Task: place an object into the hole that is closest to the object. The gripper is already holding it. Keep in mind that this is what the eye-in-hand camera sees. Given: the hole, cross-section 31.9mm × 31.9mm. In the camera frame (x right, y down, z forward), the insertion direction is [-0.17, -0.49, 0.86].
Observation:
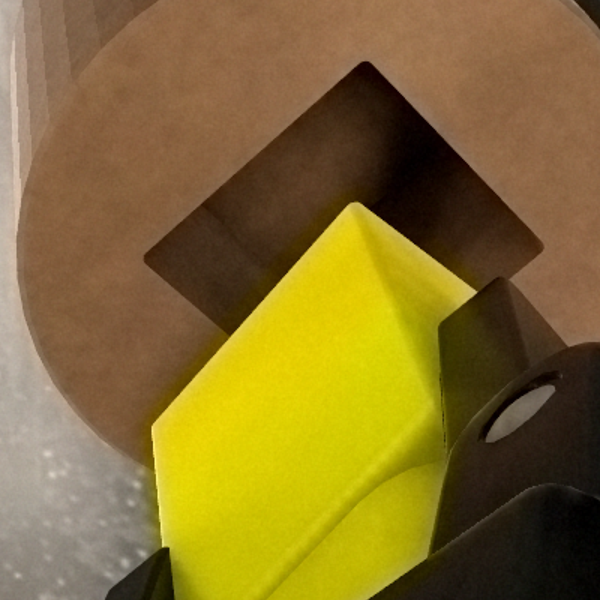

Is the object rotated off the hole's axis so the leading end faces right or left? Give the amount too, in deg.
right, 1 degree

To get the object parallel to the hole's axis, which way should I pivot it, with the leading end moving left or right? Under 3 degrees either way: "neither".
neither

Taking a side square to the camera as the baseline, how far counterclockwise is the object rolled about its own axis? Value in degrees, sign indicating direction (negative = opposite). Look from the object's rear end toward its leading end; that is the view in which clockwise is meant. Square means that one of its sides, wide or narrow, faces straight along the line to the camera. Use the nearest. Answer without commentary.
+32

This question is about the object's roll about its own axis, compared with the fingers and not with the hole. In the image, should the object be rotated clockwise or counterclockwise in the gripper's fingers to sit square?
clockwise

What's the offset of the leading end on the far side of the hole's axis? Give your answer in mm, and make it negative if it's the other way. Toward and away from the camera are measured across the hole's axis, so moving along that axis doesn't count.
+5

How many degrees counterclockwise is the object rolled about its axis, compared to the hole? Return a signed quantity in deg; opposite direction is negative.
+7

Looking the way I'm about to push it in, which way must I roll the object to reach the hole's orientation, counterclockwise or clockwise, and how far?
Clockwise, 7°.

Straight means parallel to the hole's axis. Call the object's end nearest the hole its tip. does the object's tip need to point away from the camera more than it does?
no
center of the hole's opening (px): (348, 253)
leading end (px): (366, 398)
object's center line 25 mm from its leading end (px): (417, 546)
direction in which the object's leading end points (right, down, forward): [-0.13, -0.42, 0.90]

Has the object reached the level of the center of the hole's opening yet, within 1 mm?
no
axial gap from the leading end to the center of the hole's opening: 19 mm
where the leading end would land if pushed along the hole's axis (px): (329, 299)
